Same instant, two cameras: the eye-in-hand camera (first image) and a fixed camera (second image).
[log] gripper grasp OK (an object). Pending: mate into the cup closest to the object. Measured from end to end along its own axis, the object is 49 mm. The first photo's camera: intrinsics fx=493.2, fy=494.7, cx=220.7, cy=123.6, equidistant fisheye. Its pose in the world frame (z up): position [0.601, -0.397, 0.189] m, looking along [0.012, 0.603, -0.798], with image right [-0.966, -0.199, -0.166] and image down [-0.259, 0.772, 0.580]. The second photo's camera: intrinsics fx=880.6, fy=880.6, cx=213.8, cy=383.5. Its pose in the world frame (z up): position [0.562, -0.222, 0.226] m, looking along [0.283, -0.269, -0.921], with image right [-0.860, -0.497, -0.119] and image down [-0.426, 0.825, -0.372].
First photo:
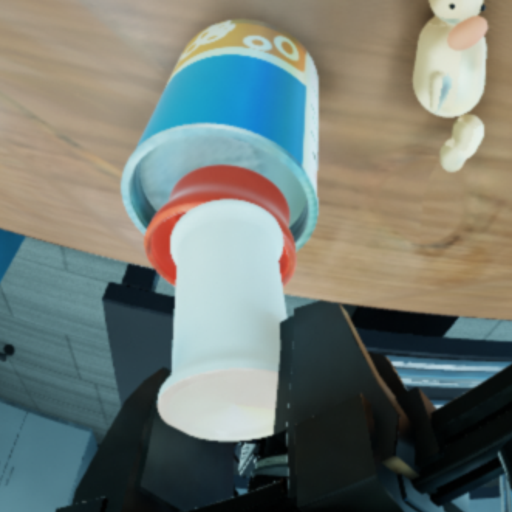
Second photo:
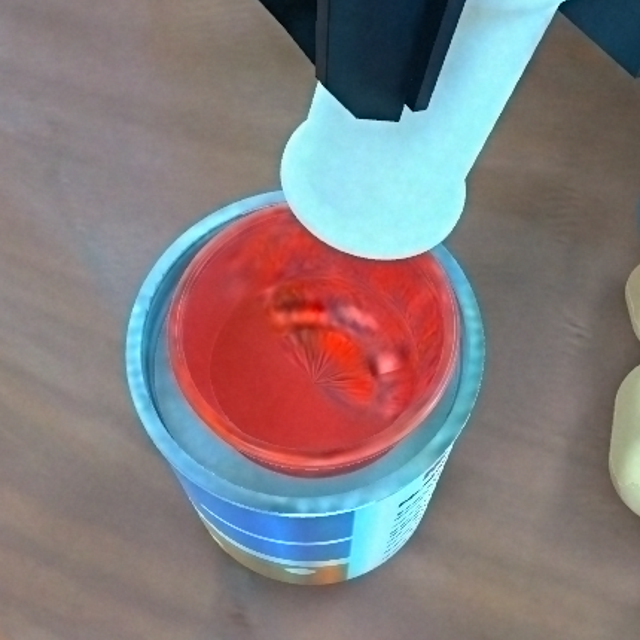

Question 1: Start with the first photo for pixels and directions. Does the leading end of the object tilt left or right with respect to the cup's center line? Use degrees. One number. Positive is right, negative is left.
-10
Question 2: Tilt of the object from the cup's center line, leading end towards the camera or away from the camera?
Away
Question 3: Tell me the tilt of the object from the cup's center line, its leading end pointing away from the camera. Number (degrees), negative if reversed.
+9
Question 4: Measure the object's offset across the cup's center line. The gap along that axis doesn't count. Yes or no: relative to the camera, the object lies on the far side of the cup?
No
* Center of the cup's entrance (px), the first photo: [218, 260]
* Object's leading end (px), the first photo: [226, 242]
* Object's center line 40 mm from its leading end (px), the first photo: [232, 372]
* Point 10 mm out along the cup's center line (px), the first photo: [212, 286]
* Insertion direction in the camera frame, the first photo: [0.17, -0.58, 0.80]
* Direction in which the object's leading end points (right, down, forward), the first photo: [-0.02, -0.47, 0.88]
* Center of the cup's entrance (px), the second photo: [310, 322]
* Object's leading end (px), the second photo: [370, 184]
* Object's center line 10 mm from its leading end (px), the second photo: [388, 141]
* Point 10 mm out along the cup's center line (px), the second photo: [309, 293]
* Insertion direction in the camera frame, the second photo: [0.12, 0.37, 0.92]
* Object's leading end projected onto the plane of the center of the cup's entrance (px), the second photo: [368, 219]
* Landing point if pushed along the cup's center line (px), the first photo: [232, 214]
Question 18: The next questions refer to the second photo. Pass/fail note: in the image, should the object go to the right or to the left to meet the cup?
To the left
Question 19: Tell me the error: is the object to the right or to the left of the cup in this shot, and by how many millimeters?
To the right, 9.0 millimeters
